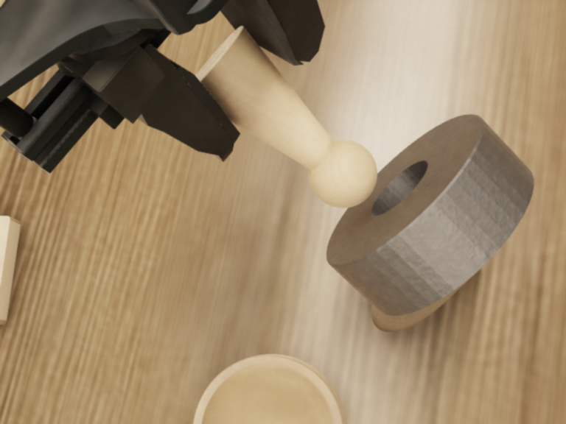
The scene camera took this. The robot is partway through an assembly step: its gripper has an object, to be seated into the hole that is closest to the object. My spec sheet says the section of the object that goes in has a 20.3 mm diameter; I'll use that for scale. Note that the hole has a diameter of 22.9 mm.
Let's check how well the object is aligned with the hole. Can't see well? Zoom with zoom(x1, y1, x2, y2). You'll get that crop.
zoom(160, 60, 460, 360)
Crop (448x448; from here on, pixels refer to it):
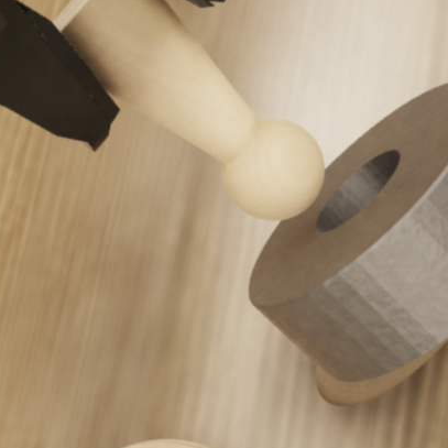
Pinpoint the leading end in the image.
(309, 201)
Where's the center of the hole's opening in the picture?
(357, 190)
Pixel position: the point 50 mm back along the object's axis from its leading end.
(122, 36)
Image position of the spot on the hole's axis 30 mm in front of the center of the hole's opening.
(254, 88)
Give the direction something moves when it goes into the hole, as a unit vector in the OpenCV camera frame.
[0.71, 0.67, 0.19]
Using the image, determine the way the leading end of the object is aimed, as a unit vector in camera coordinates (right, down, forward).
[0.74, 0.61, 0.29]
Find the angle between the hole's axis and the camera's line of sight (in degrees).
73 degrees
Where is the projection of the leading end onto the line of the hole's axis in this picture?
(336, 169)
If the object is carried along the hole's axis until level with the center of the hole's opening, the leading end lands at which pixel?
(330, 222)
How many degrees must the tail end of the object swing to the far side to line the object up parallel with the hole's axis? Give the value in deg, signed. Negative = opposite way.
6
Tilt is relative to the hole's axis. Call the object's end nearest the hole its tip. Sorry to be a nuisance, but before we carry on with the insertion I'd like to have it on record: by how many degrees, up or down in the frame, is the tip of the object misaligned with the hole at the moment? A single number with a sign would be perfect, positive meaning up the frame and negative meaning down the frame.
+3°
